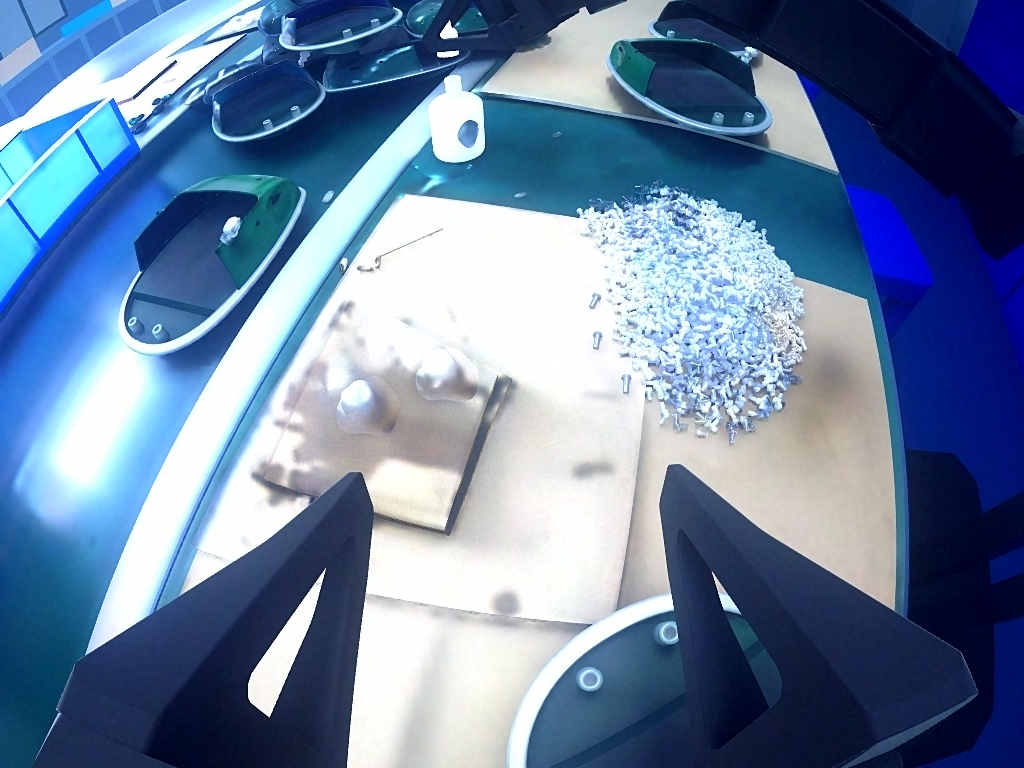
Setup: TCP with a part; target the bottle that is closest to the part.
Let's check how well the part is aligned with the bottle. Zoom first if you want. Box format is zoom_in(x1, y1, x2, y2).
zoom_in(400, 0, 500, 100)
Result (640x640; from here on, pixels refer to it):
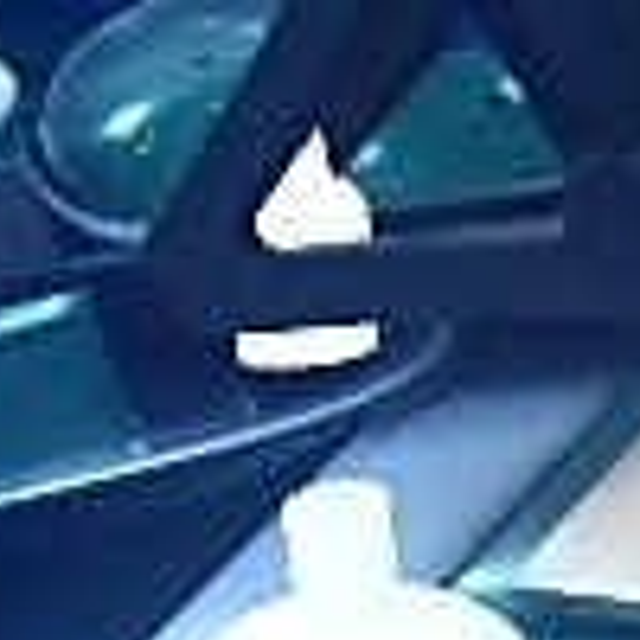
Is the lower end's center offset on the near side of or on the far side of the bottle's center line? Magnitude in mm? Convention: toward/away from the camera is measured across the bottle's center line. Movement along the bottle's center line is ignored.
Can't tell exactly from this view: somewhere between 4 mm to the near side and 6 mm to the far side. I'd look again from closer, or from another side.
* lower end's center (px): (307, 348)
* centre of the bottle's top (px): (335, 499)
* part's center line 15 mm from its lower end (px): (297, 236)
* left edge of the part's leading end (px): (236, 356)
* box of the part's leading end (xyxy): [236, 330, 377, 367]
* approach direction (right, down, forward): [0.03, 0.52, 0.85]
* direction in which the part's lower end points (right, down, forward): [0.02, 0.59, 0.81]
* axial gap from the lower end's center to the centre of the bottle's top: 22 mm
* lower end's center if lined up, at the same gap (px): (317, 342)
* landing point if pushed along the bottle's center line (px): (325, 506)
